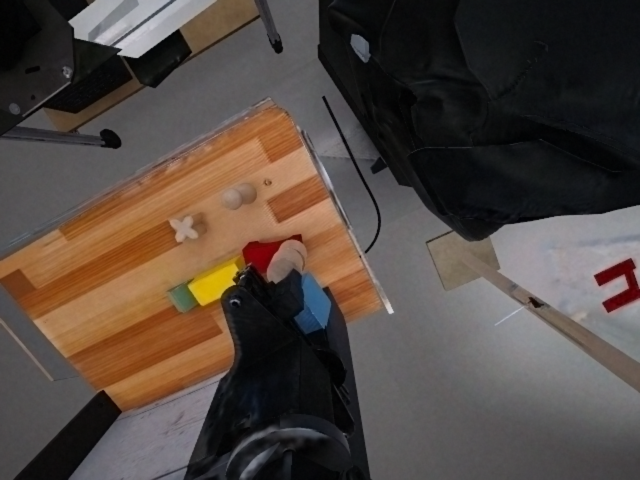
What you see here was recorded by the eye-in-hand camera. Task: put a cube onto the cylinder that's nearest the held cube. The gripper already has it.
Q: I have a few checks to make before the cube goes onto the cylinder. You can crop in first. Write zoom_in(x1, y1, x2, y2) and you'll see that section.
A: zoom_in(250, 240, 370, 360)
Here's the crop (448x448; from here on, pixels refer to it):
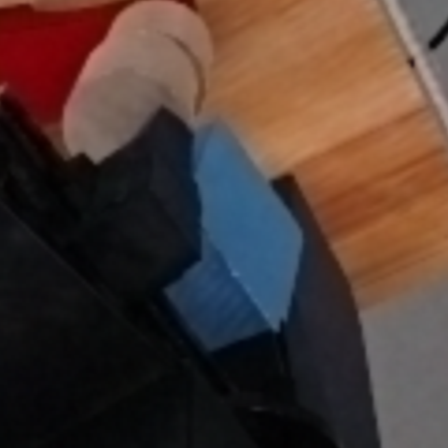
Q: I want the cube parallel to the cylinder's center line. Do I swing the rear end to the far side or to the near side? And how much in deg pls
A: near side, 11°
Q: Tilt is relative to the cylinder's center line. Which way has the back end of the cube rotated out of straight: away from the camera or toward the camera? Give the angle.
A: Away from the camera, 11°
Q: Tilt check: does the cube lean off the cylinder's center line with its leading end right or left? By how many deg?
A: right, 7°
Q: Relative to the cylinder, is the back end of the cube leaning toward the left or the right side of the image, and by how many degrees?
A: Toward the left side, 7 degrees
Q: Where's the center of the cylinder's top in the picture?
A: (125, 129)
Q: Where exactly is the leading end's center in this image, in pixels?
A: (200, 202)
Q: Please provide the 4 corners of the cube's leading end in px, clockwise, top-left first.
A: (97, 171), (220, 112), (304, 232), (182, 284)
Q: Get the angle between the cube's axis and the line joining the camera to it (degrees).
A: 37°
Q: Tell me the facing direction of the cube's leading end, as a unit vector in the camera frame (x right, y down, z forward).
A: [0.16, -0.41, 0.90]
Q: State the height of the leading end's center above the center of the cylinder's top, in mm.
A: 33.0 mm
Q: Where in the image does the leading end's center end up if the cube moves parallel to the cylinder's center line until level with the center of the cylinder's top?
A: (209, 135)
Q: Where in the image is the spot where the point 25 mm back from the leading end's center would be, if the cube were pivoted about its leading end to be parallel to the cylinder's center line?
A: (191, 268)
